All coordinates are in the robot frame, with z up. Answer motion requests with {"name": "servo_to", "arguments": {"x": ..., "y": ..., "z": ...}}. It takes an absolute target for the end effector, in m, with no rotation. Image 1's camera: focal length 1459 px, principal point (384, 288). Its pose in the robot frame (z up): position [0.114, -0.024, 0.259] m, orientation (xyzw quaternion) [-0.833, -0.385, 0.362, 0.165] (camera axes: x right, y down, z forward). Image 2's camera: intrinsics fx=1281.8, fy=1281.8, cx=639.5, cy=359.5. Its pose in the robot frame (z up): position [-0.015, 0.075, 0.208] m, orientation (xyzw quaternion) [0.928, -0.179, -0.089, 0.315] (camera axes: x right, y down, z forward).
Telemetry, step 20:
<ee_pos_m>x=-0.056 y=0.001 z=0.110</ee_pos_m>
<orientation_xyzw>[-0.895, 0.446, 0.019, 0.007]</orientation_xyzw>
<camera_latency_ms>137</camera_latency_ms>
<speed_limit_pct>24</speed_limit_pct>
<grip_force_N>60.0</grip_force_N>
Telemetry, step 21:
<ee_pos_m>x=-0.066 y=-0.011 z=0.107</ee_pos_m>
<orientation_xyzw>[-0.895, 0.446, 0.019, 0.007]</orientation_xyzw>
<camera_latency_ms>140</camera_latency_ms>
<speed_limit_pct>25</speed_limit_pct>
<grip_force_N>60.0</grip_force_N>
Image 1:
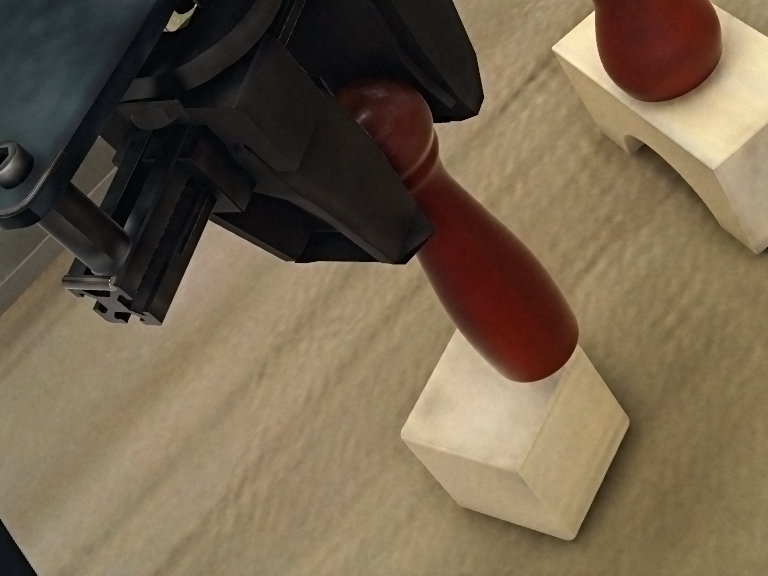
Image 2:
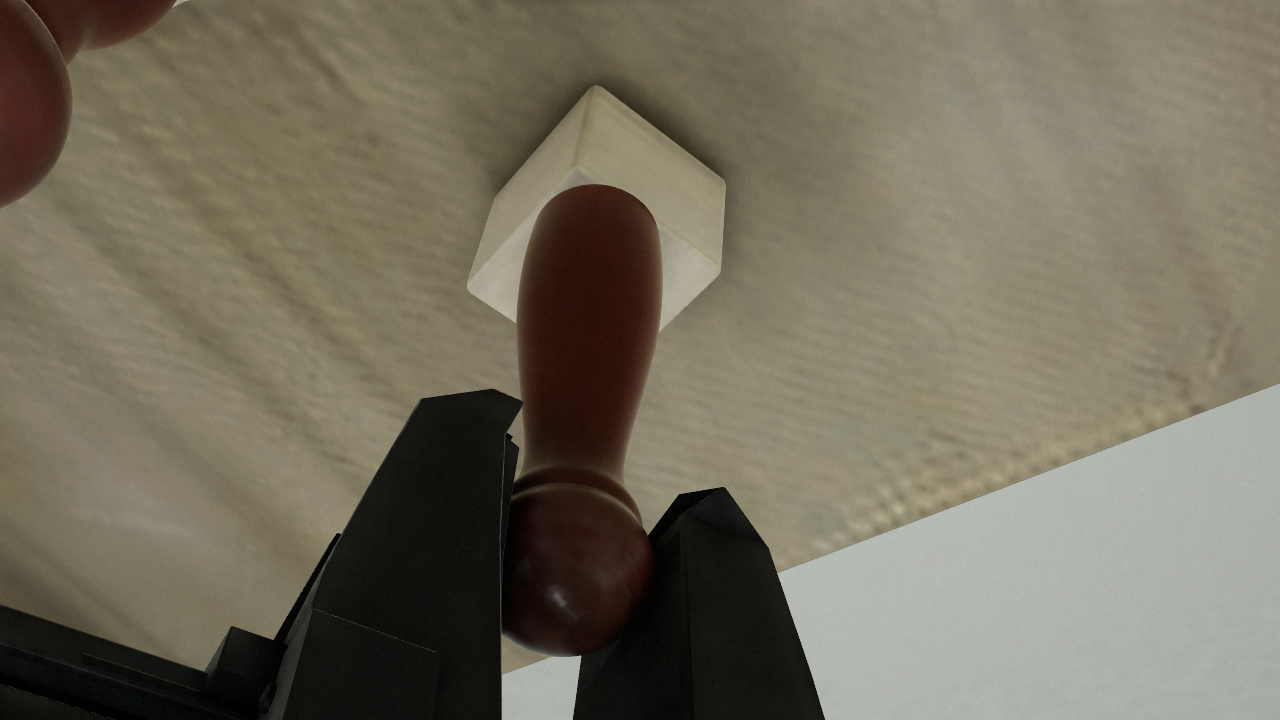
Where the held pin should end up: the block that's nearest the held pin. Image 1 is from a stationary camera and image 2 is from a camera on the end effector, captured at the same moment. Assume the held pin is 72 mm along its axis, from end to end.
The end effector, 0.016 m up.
{"name": "servo_to", "arguments": {"x": -0.066, "y": -0.011, "z": 0.123}}

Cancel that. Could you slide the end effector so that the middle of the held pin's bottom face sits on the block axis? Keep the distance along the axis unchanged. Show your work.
Now at x=-0.066 y=-0.011 z=0.107
Move by x=-0.007 y=-0.013 z=0.000
x: -0.066 - 0.007 = -0.073
y: -0.011 - 0.013 = -0.024
z: 0.107 + 0.000 = 0.107
=> {"name": "servo_to", "arguments": {"x": -0.073, "y": -0.024, "z": 0.107}}
